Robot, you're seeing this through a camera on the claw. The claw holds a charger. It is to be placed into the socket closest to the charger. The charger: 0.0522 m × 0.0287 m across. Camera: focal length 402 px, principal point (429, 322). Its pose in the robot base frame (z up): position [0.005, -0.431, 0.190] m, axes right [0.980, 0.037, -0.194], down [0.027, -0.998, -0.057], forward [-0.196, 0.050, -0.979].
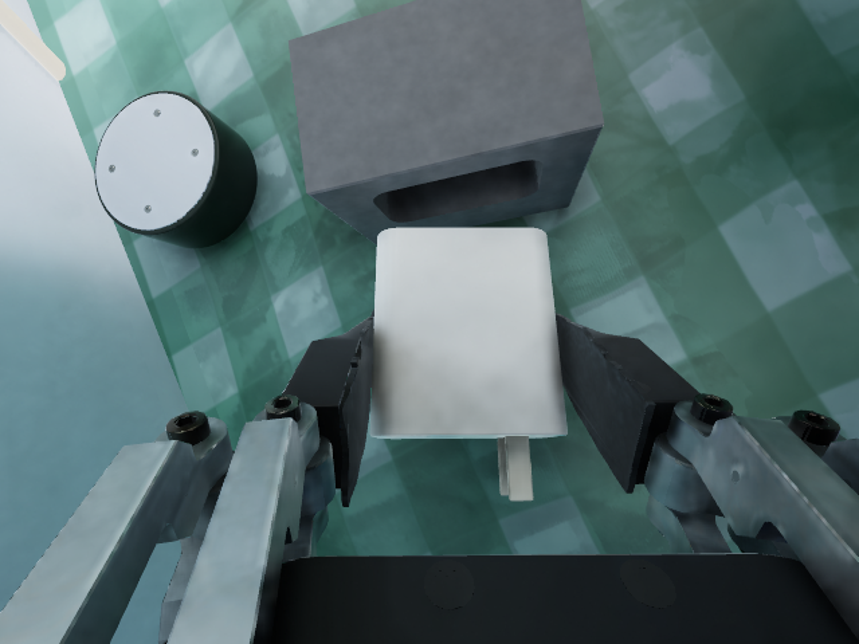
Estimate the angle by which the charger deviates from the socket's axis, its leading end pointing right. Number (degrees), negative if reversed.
6
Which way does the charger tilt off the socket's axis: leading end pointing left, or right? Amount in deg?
6° right
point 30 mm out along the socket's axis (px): (472, 283)
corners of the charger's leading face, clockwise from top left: (374, 226), (552, 226), (528, 268), (384, 268)
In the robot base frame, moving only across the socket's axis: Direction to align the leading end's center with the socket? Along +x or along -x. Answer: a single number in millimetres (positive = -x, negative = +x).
-2.3
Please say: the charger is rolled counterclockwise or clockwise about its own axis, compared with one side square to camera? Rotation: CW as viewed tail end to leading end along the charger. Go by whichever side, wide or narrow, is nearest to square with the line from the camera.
clockwise
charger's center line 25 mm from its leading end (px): (462, 322)
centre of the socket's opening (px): (458, 195)
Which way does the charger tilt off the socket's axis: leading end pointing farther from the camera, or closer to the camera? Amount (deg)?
14° farther
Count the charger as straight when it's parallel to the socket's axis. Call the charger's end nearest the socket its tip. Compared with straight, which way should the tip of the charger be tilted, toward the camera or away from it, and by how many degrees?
Toward the camera, 14°
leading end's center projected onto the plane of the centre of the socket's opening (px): (451, 196)
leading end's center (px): (459, 249)
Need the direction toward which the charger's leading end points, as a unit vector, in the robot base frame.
[-0.09, 0.97, -0.24]
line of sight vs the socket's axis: 68°
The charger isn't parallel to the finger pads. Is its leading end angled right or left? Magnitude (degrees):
0°
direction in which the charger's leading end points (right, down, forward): [-0.01, -0.95, 0.31]
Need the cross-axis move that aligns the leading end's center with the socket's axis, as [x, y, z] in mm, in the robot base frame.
[2.3, 0.4, -0.2]
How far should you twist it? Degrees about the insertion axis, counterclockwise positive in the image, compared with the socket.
+13
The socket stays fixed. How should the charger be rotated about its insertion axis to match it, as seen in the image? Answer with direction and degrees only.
counterclockwise 13 degrees
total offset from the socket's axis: 2.3 mm
